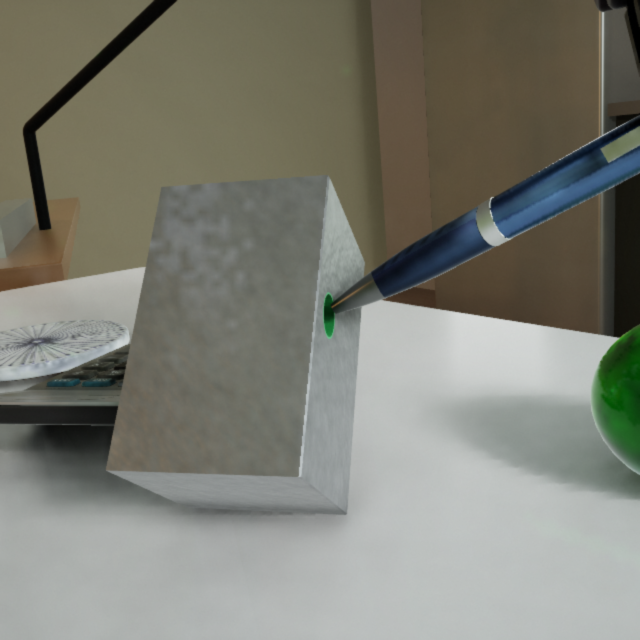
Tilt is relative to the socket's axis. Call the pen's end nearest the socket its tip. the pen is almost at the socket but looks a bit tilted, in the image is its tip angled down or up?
its tip is angled down.
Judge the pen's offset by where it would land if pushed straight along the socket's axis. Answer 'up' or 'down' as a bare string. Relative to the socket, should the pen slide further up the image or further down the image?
down
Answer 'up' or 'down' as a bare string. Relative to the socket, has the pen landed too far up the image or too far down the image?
up
